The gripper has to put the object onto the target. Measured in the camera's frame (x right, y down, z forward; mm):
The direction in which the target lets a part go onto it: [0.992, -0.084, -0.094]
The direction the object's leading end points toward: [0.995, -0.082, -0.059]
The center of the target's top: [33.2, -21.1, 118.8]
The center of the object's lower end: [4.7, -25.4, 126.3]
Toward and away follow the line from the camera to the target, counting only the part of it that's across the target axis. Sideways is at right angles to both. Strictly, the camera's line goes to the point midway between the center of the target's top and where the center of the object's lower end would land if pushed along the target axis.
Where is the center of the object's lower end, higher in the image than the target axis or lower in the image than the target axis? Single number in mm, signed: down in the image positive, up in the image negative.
-5.7

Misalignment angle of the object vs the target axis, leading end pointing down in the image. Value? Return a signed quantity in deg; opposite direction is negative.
0

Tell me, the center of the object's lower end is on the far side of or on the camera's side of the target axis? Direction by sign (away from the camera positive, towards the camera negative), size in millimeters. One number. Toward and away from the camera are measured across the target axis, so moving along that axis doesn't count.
5.9

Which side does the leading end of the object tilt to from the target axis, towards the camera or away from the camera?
away
